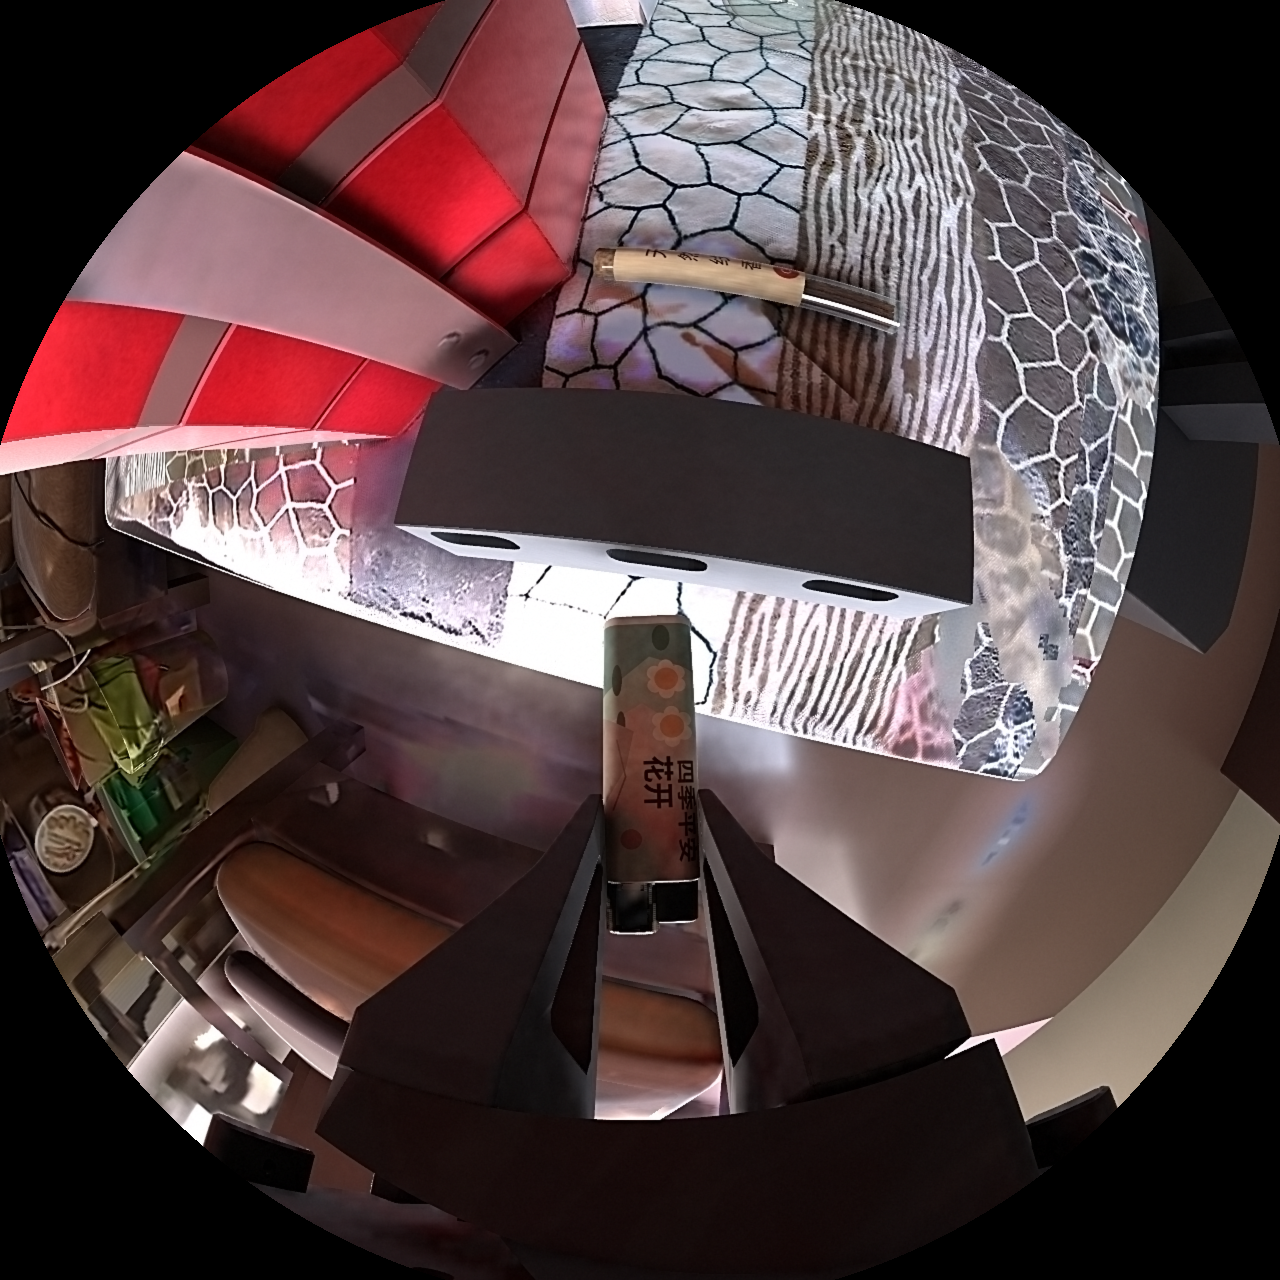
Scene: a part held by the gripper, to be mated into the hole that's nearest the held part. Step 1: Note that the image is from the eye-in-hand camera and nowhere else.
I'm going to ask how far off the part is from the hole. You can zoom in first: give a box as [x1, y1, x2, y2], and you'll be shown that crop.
[500, 410, 1070, 980]
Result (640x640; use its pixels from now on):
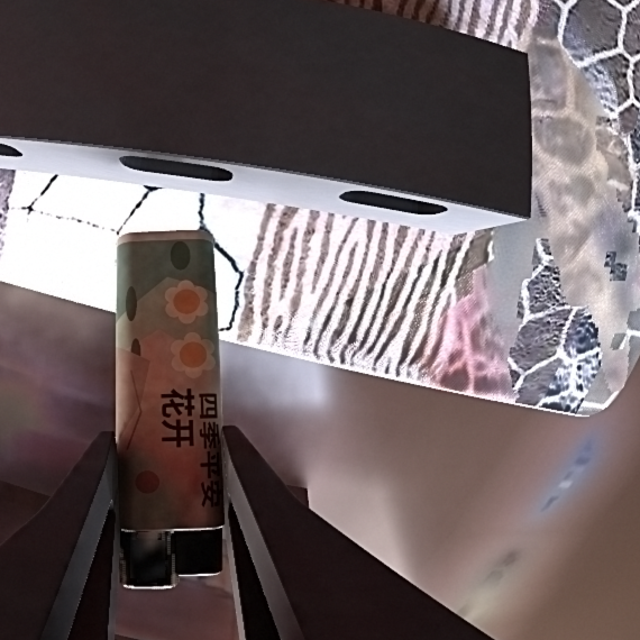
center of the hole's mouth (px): (176,168)
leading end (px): (165,239)
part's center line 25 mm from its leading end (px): (167,339)
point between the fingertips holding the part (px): (169,449)
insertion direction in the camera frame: [0.15, -0.99, 0.03]
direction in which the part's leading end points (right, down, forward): [-0.02, -0.93, 0.36]
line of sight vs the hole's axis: 78°
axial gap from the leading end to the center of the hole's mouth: 1.84 cm
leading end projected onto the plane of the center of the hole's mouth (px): (176,166)
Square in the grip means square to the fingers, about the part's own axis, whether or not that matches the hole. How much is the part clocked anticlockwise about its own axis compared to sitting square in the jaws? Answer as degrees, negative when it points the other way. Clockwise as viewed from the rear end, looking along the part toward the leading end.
1
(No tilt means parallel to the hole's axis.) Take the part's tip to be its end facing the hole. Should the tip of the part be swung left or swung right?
It should be swung right.
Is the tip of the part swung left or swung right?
It's swung left.
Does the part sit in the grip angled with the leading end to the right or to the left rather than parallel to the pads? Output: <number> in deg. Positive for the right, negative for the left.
1
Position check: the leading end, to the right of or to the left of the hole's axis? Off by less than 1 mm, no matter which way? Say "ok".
ok
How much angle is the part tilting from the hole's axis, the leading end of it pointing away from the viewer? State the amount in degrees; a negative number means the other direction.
20
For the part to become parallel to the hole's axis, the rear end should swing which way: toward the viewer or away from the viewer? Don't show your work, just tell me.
away
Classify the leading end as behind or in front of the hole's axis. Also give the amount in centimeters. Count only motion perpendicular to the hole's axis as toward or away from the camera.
0.26 cm in front
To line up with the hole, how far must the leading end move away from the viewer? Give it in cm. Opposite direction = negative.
0.26
